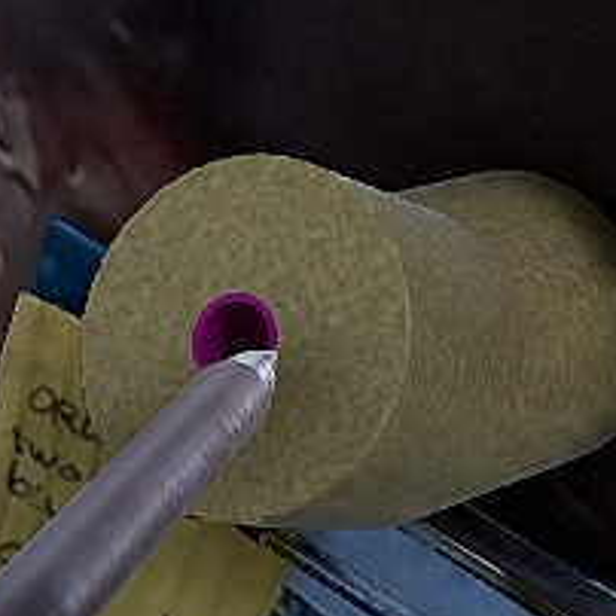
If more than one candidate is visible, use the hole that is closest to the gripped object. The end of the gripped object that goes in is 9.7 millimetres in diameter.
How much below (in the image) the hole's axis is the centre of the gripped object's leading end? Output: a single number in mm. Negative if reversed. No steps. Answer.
+0.7

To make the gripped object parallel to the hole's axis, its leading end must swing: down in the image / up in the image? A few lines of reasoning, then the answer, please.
Leading end at (272, 353)
50 mm back along its center line: (159, 475)
If it were straight, that would be at (63, 310)
The difference has a component of 140.5 px down in the image
At about 9.19 px/mm, that's 140.5 / 9.19 = 15.3 mm
Its rear end leans asin(15.3 / 50) = 18° that way, so its leading end points up in the image
So: down

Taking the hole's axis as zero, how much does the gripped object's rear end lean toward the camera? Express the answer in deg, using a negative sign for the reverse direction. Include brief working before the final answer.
Leading end at (272, 353)
50 mm back along its center line: (159, 475)
If it were straight, that would be at (63, 310)
The difference has a component of 108.5 px toward the camera
At about 7.76 px/mm, that's 108.5 / 7.76 = 14.0 mm
Its rear end leans asin(14.0 / 50) = 16° that way, so its leading end points away from the camera
So: +16

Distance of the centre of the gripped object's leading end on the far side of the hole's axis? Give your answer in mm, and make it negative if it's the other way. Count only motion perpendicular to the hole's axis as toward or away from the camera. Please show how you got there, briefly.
Leading end at (272, 353), hole at (233, 340)
Gap along the axis ≈ 3.4 mm
Pushed straight in, it lands at (284, 356)
Its miss has a component of 53.5 px toward the camera
Scale that way ≈ 6.73 px/mm
Offset = 53.5 / 6.73 = 7.9 mm
So: -7.9
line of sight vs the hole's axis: 29°
